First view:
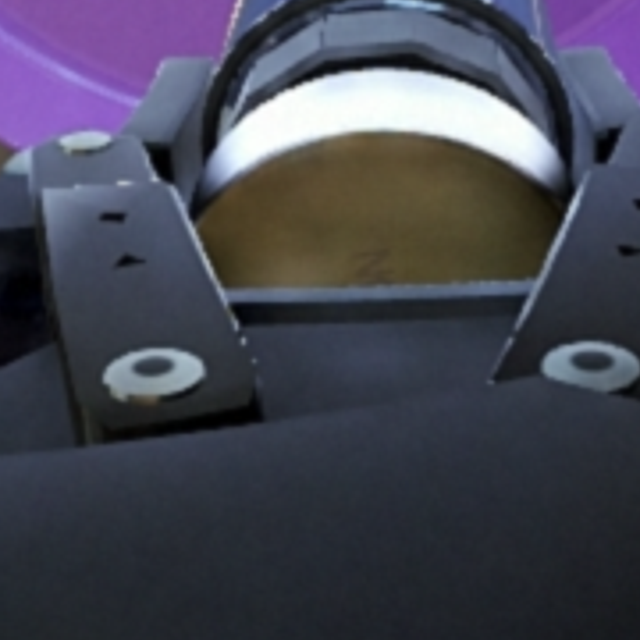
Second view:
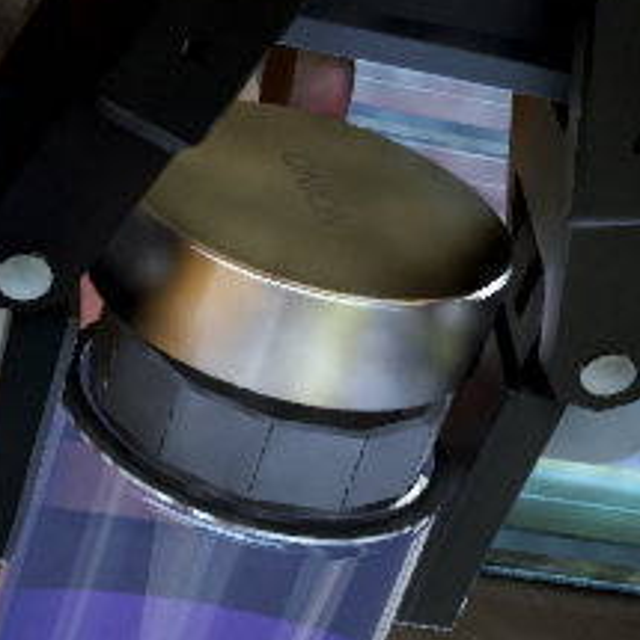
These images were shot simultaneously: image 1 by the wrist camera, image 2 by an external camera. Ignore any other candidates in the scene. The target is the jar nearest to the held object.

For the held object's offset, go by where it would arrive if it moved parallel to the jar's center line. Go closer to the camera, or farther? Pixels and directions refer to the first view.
Closer.
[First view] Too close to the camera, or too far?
Too far.
